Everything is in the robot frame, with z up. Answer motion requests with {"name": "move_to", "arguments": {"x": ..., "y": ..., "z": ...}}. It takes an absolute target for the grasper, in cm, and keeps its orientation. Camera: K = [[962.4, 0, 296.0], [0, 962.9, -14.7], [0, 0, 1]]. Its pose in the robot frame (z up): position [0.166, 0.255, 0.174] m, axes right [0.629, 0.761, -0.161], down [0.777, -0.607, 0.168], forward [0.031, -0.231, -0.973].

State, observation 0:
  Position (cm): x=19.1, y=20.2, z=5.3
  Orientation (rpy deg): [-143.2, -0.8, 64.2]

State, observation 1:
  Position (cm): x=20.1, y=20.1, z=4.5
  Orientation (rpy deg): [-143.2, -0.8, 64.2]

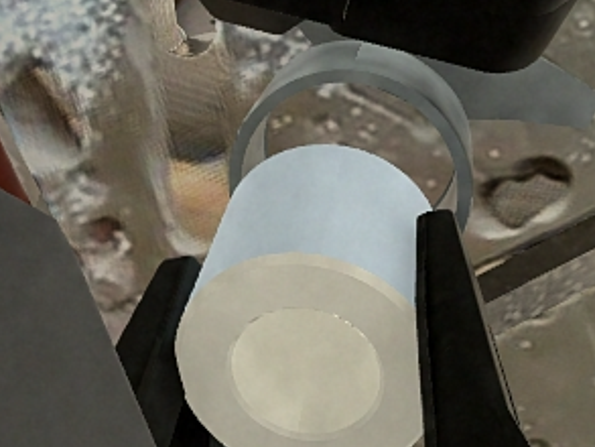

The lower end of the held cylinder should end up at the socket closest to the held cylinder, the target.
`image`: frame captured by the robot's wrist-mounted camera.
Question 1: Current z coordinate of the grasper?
4.5

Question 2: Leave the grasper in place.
{"name": "move_to", "arguments": {"x": 20.1, "y": 20.1, "z": 4.5}}

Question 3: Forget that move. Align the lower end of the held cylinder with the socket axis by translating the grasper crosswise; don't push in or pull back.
{"name": "move_to", "arguments": {"x": 19.7, "y": 20.7, "z": 4.5}}
